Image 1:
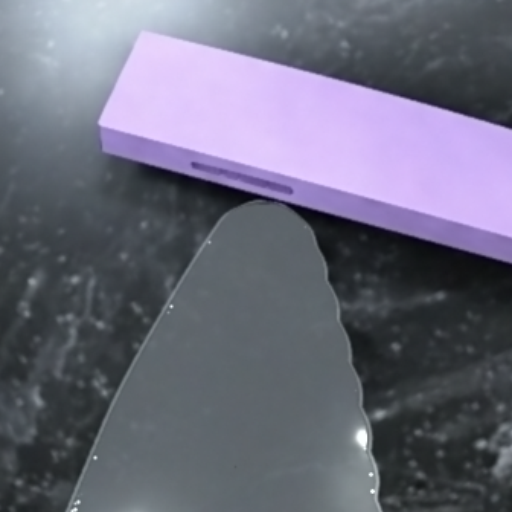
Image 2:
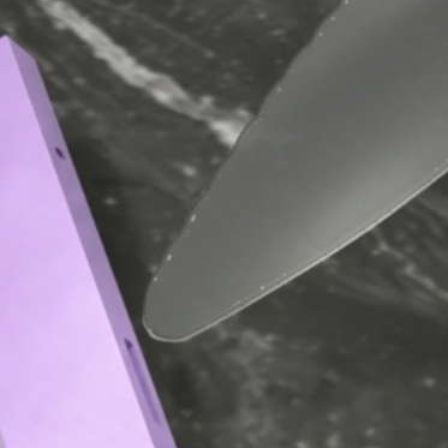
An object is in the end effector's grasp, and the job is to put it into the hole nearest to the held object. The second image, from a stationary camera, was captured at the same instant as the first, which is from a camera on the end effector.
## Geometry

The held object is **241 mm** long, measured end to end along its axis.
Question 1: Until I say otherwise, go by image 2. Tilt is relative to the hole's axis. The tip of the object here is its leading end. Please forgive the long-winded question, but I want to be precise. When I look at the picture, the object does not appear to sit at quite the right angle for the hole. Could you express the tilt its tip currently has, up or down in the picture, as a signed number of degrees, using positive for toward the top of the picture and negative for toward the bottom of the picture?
-5.7°
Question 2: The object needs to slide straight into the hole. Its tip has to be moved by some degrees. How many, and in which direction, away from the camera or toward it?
5.0 degrees, away from the camera.
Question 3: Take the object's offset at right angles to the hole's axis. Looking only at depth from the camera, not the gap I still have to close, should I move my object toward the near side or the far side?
Toward the near side.
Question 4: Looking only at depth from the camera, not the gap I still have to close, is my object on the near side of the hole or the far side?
It's on the far side.
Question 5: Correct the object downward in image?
Yes
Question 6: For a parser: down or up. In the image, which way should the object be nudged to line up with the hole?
down
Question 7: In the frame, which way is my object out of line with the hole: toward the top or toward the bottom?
top
